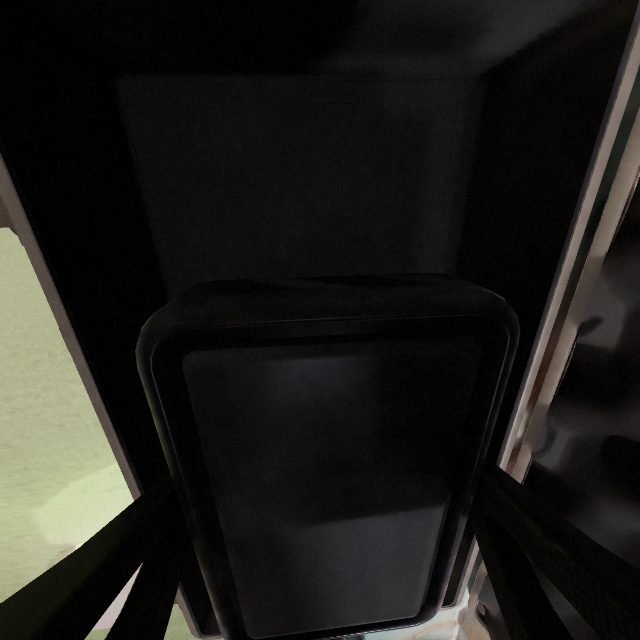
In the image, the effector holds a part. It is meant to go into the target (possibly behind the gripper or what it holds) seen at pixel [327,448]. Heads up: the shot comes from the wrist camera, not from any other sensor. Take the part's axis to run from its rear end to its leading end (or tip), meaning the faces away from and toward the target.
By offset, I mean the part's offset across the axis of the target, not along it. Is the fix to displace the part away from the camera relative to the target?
No

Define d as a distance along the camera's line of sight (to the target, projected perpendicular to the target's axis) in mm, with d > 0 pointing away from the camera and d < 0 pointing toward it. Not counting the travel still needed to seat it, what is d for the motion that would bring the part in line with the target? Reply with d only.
-7.7

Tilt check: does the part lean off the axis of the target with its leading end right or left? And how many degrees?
1 degree left

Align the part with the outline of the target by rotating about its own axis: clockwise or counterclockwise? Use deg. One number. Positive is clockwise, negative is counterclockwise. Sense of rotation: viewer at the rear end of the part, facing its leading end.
-1

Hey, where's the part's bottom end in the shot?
(329, 469)

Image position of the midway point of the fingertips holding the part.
(332, 466)

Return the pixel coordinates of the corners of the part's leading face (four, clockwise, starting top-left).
(157, 282), (483, 270), (419, 568), (234, 591)

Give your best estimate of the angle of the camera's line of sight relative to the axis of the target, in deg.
48

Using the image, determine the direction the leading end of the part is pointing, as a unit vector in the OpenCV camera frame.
[-0.09, -0.37, 0.92]

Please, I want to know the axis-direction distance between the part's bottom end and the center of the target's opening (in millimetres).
2.6

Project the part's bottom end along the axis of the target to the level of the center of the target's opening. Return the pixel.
(328, 463)
